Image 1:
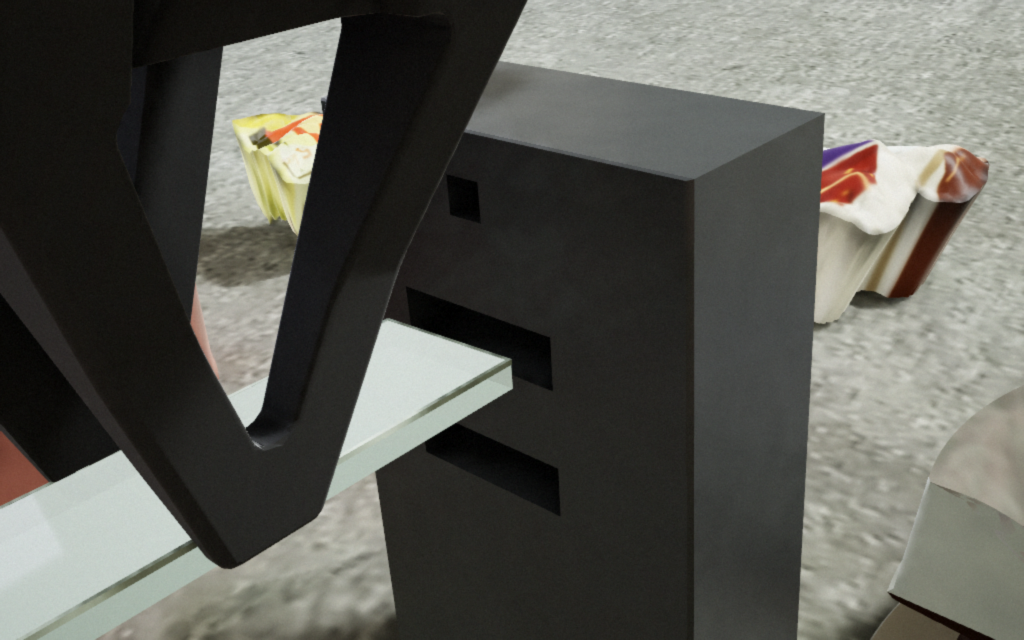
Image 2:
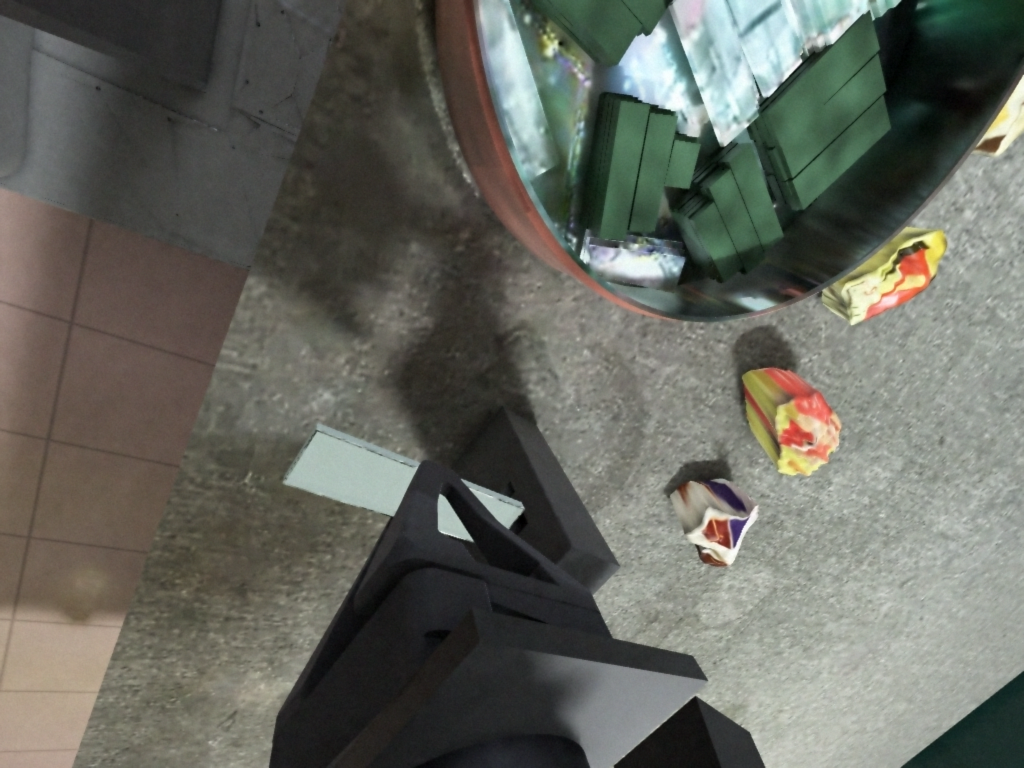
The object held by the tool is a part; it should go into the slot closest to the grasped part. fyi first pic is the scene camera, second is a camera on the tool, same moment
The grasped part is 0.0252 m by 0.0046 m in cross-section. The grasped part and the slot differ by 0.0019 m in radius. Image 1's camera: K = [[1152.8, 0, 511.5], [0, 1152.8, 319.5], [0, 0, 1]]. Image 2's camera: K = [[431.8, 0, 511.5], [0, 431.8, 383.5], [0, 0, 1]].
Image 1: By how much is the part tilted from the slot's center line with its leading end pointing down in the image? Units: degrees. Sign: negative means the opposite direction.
0
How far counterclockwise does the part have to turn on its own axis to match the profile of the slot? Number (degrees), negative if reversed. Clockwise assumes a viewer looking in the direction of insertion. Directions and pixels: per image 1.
-1
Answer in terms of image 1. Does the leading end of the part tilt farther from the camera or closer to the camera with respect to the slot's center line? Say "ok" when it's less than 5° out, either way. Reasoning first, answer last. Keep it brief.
Leading end at (448, 351)
50 mm back along its center line: (156, 508)
If it were straight, that would be at (151, 513)
The difference has a component of 6.7 px closer to the camera
At about 3.04 px/mm, that's 6.7 / 3.04 = 2.2 mm
Its back end leans asin(2.2 / 50) = 3° that way, so its leading end points farther from the camera
So: ok
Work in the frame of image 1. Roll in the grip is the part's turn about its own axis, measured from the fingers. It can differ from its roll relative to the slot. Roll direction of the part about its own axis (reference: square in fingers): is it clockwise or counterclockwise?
counterclockwise
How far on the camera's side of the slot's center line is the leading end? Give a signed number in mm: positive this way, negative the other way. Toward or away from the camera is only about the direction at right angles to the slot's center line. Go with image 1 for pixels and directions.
-5.6
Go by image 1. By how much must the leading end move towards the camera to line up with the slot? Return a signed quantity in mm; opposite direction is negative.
5.6
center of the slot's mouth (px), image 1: (476, 336)
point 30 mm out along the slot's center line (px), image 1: (312, 425)
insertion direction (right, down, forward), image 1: [0.68, -0.37, 0.63]
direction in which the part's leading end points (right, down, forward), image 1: [0.65, -0.35, 0.67]
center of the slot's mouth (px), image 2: (505, 538)
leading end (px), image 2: (507, 525)
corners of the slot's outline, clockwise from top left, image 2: (522, 510), (527, 523), (489, 567), (485, 552)
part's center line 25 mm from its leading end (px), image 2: (463, 510)
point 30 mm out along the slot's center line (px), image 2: (453, 517)
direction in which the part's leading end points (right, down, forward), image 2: [0.76, 0.43, 0.49]
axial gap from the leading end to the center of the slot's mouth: 1.6 mm
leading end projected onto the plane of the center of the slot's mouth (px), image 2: (510, 526)
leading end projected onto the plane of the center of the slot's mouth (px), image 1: (456, 347)
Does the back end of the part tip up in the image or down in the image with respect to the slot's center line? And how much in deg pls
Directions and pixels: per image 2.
3° down
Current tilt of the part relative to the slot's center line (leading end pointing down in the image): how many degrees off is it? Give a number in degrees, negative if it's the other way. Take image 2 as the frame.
-3
